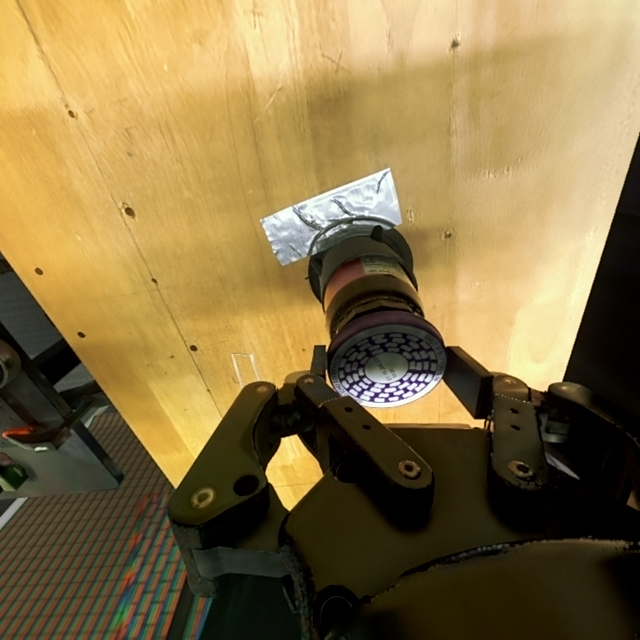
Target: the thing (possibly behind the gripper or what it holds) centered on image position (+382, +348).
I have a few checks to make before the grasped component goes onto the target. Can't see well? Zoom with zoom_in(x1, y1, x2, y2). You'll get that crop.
zoom_in(300, 250, 510, 460)
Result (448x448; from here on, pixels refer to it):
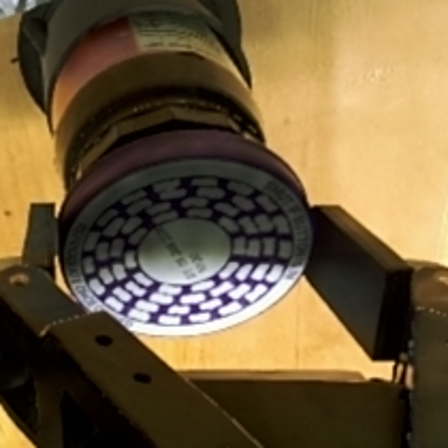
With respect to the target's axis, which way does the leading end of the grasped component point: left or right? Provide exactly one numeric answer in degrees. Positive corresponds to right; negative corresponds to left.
+1
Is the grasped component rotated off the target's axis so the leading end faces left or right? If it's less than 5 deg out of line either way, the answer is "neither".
neither
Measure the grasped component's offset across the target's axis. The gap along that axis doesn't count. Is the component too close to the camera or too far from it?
Too close
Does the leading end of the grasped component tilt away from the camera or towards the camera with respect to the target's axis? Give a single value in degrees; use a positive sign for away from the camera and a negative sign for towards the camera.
-5
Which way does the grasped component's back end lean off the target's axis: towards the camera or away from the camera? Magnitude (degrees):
away, 5 deg
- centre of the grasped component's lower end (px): (179, 233)
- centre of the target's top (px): (175, 210)
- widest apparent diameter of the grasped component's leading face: 255 px
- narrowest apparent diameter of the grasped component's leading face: 184 px
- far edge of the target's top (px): (196, 285)
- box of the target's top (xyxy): [72, 118, 281, 287]
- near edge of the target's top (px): (150, 122)
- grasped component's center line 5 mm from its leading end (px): (182, 246)
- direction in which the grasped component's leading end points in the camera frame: [0.01, -0.57, 0.82]
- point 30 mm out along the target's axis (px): (195, 280)
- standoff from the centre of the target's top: 14.5 mm
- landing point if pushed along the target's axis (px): (170, 202)
